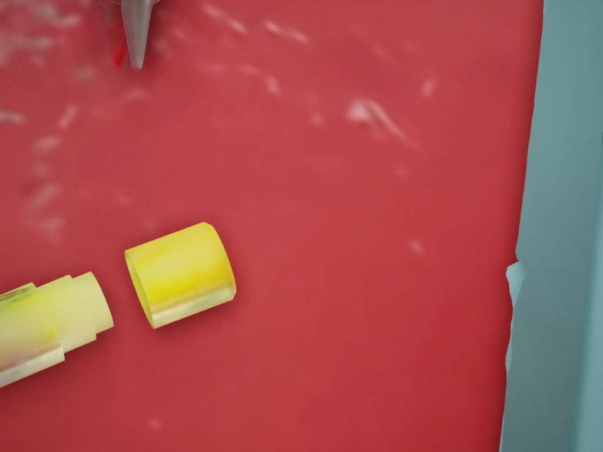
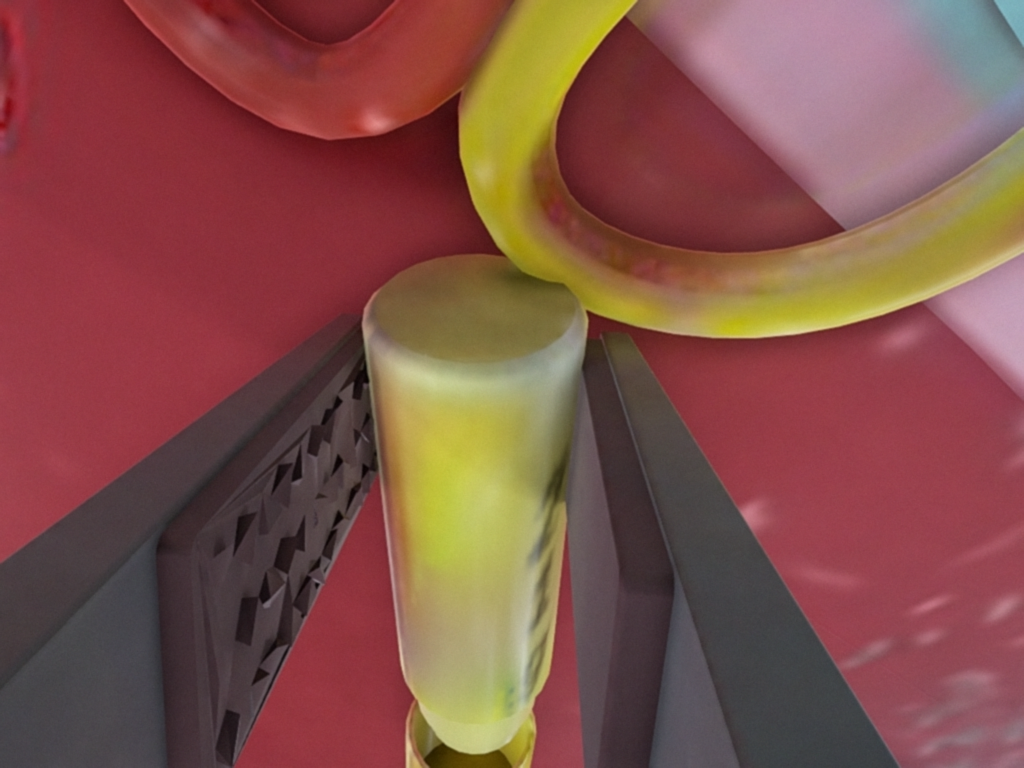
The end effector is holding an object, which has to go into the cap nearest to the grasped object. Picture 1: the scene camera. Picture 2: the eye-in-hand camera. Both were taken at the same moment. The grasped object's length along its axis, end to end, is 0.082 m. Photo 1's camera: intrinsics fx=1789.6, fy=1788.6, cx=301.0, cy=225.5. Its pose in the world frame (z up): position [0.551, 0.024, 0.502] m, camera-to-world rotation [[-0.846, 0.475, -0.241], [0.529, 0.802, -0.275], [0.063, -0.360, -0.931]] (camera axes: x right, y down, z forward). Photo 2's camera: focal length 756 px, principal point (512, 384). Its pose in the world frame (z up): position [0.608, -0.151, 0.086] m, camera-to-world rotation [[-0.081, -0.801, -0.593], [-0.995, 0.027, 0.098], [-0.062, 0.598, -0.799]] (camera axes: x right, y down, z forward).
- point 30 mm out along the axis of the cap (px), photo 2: (480, 629)
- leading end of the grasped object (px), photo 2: (476, 704)
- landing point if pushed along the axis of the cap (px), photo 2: (473, 738)
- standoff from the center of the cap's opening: 11 mm
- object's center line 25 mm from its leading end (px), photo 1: (20, 333)
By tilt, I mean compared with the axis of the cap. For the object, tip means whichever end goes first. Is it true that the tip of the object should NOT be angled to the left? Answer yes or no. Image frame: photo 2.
no
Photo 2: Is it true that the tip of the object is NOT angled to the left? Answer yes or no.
yes
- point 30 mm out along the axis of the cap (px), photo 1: (40, 326)
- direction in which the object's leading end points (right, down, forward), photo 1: [0.90, -0.37, 0.23]
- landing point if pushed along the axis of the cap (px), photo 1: (138, 285)
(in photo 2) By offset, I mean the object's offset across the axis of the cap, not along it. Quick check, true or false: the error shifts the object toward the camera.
True
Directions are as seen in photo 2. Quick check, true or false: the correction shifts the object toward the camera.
False
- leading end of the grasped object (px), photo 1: (101, 299)
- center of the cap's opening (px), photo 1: (139, 289)
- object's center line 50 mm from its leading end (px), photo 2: (476, 509)
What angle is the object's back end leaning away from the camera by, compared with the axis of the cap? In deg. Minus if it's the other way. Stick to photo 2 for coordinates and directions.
-1
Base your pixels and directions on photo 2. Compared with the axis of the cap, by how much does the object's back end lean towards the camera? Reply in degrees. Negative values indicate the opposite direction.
+1
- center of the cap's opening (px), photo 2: (471, 726)
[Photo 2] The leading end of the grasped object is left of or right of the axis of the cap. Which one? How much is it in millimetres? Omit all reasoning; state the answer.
right, 1 mm
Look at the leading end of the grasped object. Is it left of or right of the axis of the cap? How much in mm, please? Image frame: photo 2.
right, 1 mm
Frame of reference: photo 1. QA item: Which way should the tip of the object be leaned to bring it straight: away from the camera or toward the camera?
The tip should be leaned 2° toward the camera.
